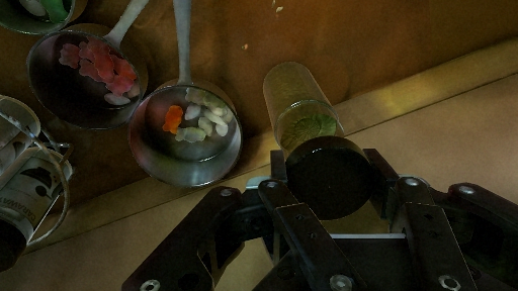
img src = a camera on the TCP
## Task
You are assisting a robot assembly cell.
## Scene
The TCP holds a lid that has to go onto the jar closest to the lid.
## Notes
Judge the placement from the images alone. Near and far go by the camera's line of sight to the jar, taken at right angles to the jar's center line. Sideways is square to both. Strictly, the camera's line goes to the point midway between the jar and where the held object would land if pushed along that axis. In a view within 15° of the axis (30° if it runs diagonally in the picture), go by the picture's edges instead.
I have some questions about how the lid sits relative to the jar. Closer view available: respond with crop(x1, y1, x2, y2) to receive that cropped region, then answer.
crop(250, 80, 410, 240)
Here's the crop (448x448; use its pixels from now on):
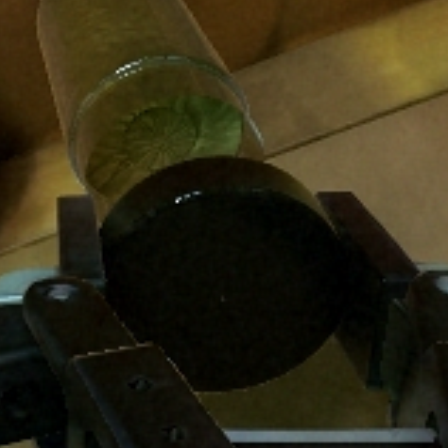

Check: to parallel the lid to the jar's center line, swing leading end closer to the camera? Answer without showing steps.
Yes

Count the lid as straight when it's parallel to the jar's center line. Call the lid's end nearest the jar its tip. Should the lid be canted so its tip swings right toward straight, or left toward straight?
Left

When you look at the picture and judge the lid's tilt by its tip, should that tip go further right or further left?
The tip should go further left.

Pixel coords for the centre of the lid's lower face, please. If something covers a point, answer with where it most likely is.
[210, 260]

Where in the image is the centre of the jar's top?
[161, 144]

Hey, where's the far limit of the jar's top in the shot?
[186, 202]

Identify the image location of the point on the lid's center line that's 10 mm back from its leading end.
[220, 291]

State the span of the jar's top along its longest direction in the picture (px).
163

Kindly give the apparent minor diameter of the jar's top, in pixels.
131

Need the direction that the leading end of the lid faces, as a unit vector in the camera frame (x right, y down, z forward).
[0.02, -0.47, 0.88]

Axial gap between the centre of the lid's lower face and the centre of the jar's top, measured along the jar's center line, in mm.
42.5 mm

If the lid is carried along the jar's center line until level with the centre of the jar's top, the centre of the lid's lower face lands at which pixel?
[160, 144]

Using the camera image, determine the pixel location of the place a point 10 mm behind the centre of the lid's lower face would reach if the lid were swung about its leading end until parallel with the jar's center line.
[225, 295]
